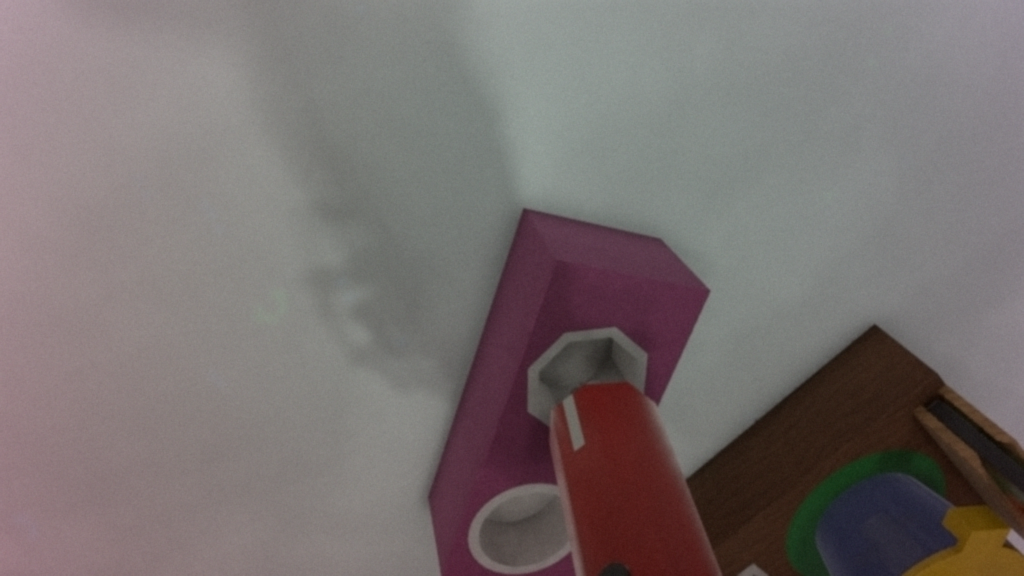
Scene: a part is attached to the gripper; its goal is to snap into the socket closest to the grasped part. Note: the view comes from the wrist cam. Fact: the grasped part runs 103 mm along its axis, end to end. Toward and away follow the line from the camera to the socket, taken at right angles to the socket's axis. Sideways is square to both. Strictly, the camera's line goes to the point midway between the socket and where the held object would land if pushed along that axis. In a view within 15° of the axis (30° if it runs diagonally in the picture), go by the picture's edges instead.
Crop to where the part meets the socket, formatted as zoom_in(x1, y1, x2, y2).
zoom_in(420, 156, 840, 576)
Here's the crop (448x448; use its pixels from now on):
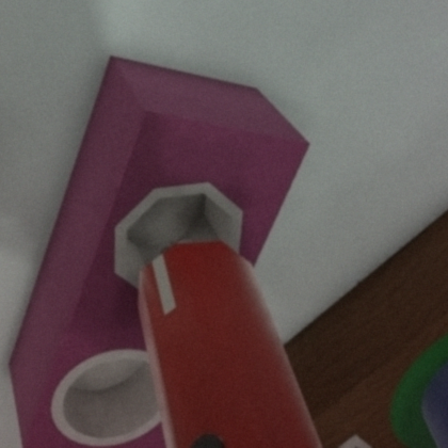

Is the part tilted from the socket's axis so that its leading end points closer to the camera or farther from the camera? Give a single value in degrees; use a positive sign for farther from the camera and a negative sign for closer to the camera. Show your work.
If it were straight, the part would be seen about 40° from end-on
It's seen about 43° from end-on
Its rear end leans 43 - 40 = 3° farther from the camera, so its leading end points closer to the camera
So: -3

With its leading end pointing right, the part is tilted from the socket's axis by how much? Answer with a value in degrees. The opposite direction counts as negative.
8

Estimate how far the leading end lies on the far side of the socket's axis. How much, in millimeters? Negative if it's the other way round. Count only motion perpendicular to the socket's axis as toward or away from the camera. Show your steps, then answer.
Leading end at [184, 251], socket at [178, 241]
Gap along the axis ≈ 2.0 mm
Pushed straight in, it lands at [182, 248]
Its miss has a component of 7.3 px farther from the camera
Scale that way ≈ 2.44 px/mm
Offset = 7.3 / 2.44 = 3.0 mm
So: 3.0
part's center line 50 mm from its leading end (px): [220, 375]
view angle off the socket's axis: 39°
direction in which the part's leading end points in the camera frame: [-0.10, -0.55, 0.83]
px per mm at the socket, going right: 3.1
